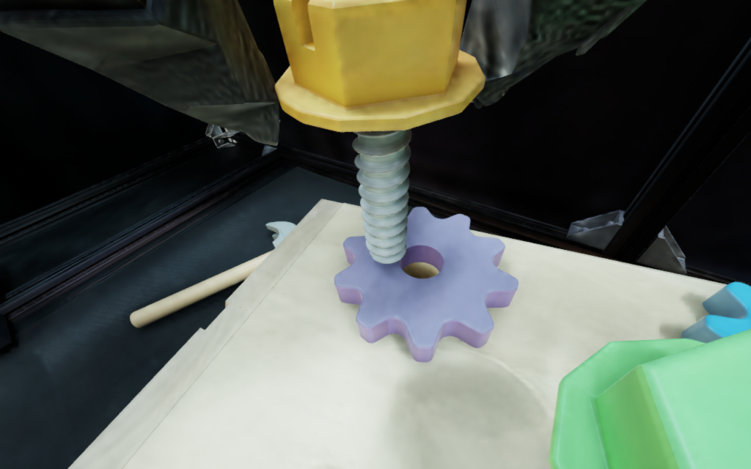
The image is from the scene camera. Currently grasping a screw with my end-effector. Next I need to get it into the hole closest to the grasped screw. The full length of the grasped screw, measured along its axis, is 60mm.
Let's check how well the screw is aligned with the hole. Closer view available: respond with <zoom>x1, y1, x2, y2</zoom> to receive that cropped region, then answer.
<zoom>250, 100, 490, 340</zoom>
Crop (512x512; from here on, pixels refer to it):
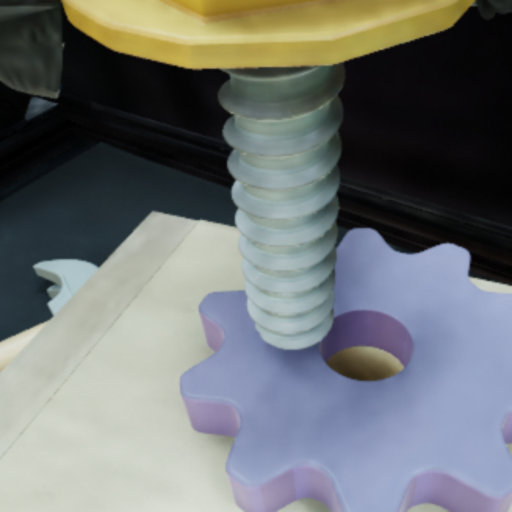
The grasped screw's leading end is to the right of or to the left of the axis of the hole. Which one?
left
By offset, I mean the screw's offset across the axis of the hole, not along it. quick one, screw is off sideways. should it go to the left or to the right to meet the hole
to the right
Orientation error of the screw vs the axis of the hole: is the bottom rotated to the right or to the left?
left
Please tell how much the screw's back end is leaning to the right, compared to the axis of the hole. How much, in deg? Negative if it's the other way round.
2.1
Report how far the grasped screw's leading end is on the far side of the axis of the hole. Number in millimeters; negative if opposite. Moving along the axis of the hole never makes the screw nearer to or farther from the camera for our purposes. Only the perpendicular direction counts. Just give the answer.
0.8
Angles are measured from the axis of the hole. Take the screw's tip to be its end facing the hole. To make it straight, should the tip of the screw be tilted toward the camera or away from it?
The tip should be tilted 5.5° toward the camera.
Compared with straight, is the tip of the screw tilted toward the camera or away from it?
The tip is tilted 5.5° away from the camera.
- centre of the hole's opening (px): (365, 342)
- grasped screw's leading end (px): (294, 320)
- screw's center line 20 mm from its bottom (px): (290, 215)
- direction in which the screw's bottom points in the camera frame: [0.06, 0.65, 0.76]
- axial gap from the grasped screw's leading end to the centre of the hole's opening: 4.0 mm
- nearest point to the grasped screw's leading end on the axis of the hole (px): (366, 323)
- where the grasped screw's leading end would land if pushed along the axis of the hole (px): (295, 339)
